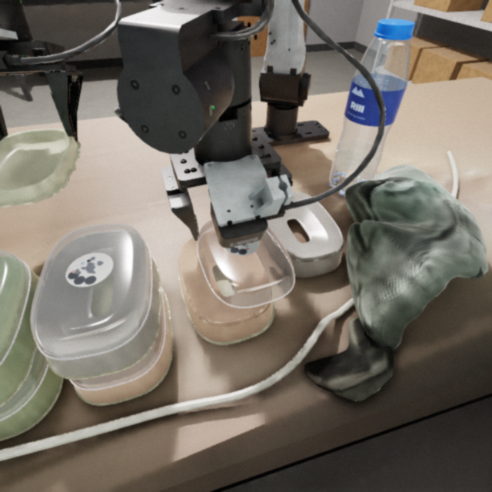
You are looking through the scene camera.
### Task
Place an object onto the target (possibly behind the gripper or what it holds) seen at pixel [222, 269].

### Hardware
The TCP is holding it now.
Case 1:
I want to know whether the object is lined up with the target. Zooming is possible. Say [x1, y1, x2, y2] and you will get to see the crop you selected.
[120, 180, 350, 410]
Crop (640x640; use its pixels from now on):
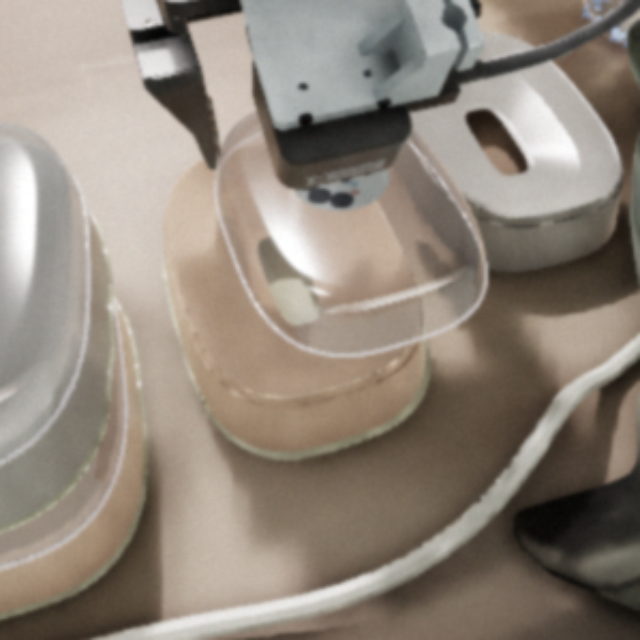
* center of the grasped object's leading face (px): (342, 219)
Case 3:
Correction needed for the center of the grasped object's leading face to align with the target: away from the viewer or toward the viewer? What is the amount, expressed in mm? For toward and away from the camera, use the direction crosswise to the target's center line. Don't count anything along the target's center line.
7.5 mm toward
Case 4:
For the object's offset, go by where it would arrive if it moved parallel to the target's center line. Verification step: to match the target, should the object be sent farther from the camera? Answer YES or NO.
NO
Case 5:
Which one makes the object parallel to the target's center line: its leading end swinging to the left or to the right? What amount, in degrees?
2° left
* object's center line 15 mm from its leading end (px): (341, 191)
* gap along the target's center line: 9.6 mm
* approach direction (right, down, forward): [-0.01, 0.70, 0.71]
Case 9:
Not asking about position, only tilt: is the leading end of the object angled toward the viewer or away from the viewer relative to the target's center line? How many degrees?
4° toward
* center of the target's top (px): (286, 250)
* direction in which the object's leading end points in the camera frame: [0.03, 0.75, 0.66]
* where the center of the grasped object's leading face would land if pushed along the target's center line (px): (342, 234)
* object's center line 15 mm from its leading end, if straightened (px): (342, 193)
